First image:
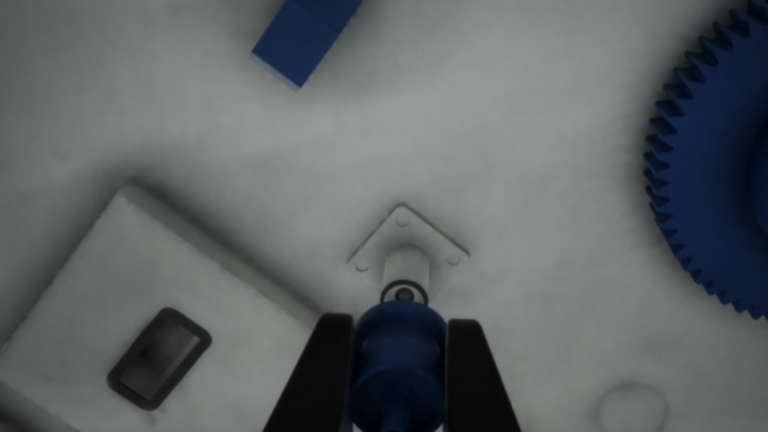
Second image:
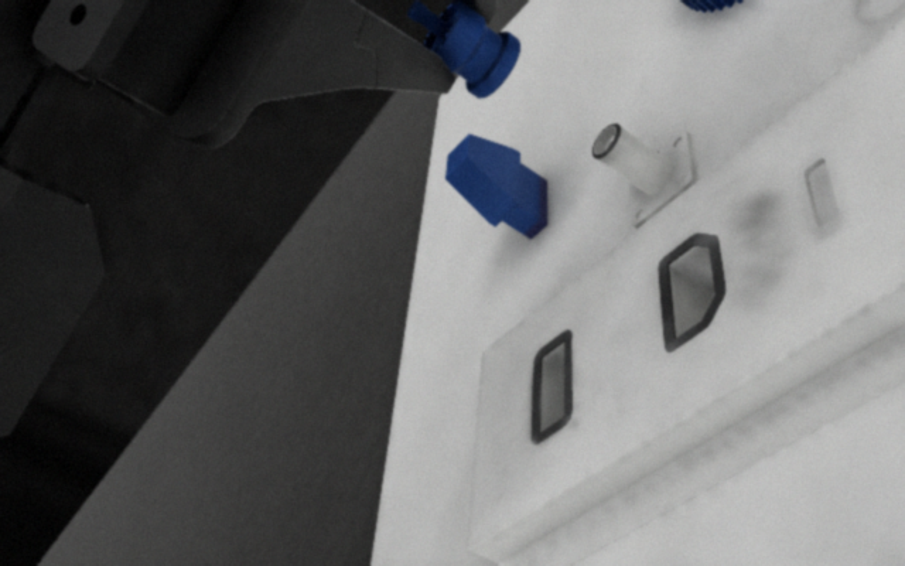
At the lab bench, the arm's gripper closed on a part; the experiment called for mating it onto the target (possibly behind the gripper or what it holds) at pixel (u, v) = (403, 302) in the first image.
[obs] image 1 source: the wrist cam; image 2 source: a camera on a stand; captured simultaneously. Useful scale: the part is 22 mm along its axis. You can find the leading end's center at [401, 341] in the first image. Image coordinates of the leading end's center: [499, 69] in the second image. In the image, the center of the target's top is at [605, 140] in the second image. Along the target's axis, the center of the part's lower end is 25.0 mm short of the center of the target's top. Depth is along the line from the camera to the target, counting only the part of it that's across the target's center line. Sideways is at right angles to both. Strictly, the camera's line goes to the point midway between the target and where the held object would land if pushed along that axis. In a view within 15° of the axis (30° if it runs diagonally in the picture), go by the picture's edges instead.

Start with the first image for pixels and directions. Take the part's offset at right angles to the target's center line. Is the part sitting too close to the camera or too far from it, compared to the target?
Too close
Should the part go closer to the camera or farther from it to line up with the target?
Farther
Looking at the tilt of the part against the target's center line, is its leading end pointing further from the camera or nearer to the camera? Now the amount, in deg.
Nearer, 1°
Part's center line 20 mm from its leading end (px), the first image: [395, 429]
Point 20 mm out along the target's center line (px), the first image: [398, 366]
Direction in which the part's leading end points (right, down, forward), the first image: [0.06, -0.41, 0.91]
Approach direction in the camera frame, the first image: [0.06, -0.40, 0.92]
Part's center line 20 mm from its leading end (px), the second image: [420, 13]
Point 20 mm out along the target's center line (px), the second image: [530, 87]
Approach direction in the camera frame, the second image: [0.80, 0.47, 0.39]
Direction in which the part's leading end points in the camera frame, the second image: [0.79, 0.47, 0.40]
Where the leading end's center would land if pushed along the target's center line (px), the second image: [590, 133]
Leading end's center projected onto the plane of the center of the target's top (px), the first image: [408, 263]
